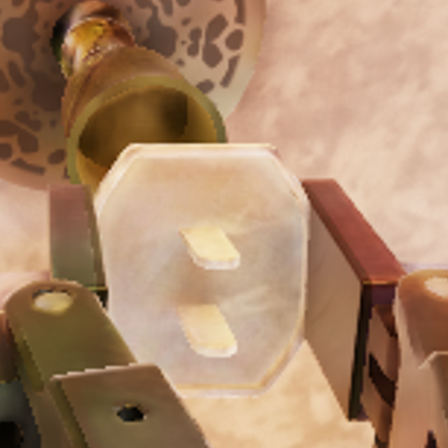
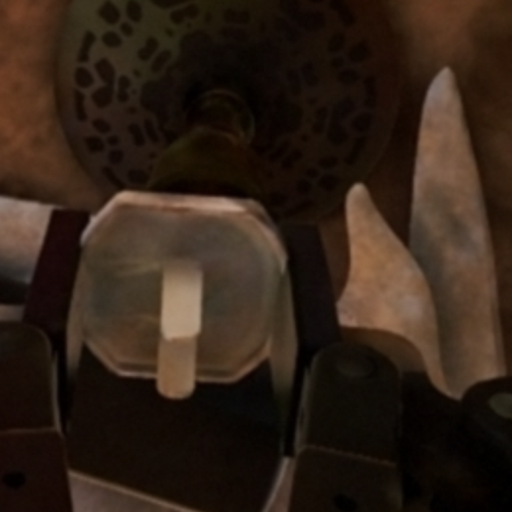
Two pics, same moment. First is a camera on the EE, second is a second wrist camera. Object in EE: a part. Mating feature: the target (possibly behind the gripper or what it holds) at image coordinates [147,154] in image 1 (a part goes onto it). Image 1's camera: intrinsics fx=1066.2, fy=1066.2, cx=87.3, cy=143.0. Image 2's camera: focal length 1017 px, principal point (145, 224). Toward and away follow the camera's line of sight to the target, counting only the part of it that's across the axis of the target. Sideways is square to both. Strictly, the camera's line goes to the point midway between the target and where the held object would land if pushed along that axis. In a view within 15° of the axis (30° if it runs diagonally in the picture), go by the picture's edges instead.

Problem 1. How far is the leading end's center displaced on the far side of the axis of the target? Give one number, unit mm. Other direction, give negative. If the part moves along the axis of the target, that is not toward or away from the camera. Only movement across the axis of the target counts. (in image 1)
+6.6
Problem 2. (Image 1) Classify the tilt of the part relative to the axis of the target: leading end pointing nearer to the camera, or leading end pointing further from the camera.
further
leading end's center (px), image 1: (196, 268)
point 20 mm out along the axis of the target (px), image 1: (171, 201)
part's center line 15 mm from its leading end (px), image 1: (214, 299)
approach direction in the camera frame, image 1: [-0.14, -0.37, 0.92]
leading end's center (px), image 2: (181, 285)
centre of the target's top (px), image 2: (202, 235)
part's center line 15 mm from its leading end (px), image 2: (178, 350)
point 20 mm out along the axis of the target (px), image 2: (194, 286)
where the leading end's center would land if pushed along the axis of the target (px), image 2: (195, 205)
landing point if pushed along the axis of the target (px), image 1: (156, 186)
